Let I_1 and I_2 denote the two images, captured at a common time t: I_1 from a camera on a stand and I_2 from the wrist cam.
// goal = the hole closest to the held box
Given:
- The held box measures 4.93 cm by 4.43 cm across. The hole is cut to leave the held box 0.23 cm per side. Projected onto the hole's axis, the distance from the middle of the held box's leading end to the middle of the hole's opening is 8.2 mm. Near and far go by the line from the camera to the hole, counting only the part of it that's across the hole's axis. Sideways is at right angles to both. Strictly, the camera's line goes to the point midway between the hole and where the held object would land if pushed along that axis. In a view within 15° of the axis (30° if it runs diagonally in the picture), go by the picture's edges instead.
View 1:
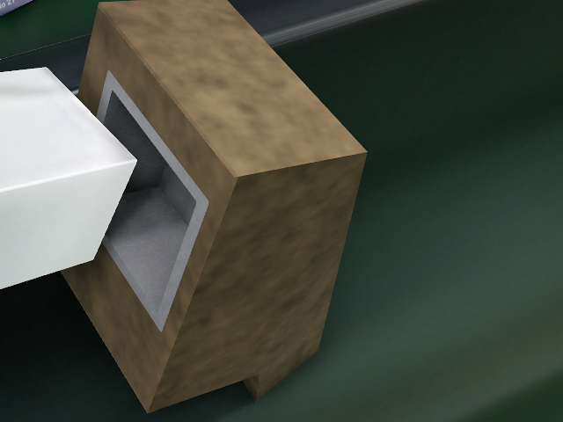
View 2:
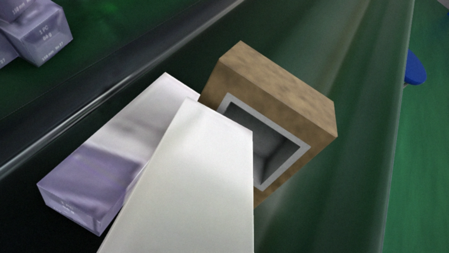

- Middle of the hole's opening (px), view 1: [134, 201]
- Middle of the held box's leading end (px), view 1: [69, 164]
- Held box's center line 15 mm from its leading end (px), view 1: [32, 172]
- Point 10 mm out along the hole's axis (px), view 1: [106, 207]
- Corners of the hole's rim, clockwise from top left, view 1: [112, 89], [196, 201], [157, 313], [83, 201]
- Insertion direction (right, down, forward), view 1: [0.78, -0.18, 0.60]
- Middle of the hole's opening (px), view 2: [246, 147]
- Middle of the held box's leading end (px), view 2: [205, 137]
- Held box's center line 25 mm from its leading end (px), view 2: [198, 161]
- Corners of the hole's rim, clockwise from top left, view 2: [230, 101], [300, 146], [260, 185], [201, 147]
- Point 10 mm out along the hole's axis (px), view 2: [243, 155]
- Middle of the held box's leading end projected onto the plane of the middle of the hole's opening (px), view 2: [209, 131]
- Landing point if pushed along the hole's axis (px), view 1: [91, 160]
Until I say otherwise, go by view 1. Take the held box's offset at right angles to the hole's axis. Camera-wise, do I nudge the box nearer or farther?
nearer
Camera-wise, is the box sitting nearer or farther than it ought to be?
farther
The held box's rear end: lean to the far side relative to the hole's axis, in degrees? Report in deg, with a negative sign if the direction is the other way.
-13
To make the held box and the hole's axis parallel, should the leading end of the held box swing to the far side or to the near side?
Near side
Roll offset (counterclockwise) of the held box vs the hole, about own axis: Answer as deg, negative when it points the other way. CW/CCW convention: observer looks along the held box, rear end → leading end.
-1
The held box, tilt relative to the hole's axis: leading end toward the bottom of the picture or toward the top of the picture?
Up
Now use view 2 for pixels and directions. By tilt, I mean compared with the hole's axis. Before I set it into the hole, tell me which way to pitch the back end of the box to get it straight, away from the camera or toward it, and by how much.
Away from the camera by 7°
